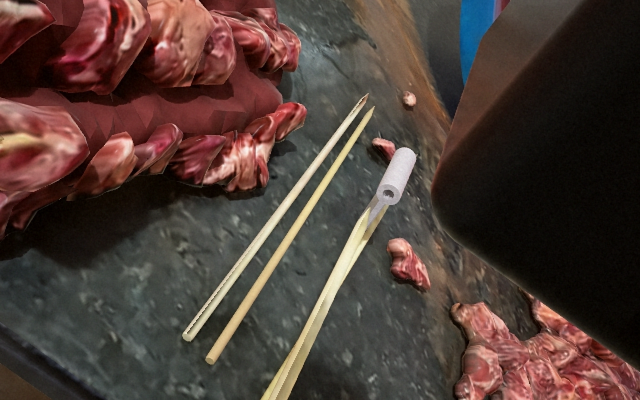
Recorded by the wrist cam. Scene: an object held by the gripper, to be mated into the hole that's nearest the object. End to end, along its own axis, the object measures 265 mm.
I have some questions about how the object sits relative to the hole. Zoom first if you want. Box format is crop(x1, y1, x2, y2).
crop(310, 140, 430, 260)
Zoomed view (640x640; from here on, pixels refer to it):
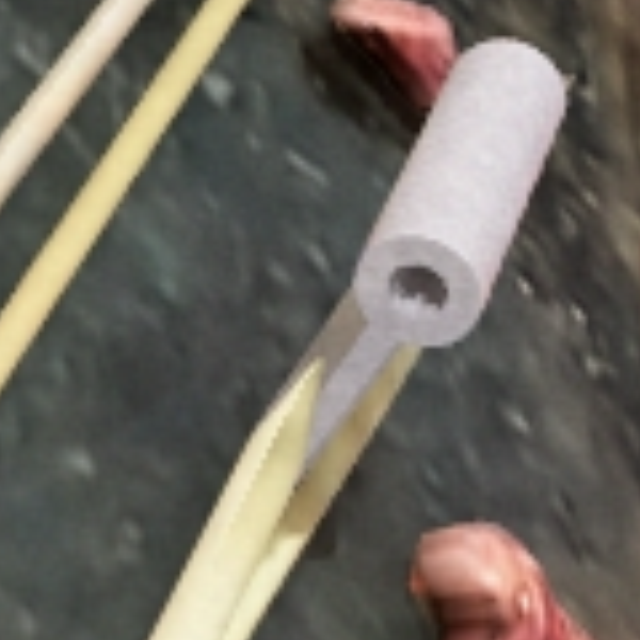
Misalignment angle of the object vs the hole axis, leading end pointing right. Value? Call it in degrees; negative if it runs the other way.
0
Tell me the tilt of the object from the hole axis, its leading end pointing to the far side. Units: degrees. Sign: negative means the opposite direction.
+4
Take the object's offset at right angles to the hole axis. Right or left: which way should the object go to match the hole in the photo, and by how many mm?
Right, 5.1 mm
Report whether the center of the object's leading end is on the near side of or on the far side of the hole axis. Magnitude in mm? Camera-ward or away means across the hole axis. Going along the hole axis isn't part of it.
1.9 mm to the near side
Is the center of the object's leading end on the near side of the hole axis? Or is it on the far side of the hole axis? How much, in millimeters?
1.9 mm to the near side
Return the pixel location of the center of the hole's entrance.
(417, 292)
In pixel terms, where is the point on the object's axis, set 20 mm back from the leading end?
(261, 482)
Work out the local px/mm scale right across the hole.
11.4
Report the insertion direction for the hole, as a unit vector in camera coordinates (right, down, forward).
[0.32, -0.52, 0.79]
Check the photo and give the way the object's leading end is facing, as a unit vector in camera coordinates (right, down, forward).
[0.30, -0.47, 0.83]
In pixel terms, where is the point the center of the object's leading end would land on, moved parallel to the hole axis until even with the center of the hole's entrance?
(372, 251)
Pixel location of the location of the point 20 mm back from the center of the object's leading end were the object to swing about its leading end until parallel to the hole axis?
(254, 496)
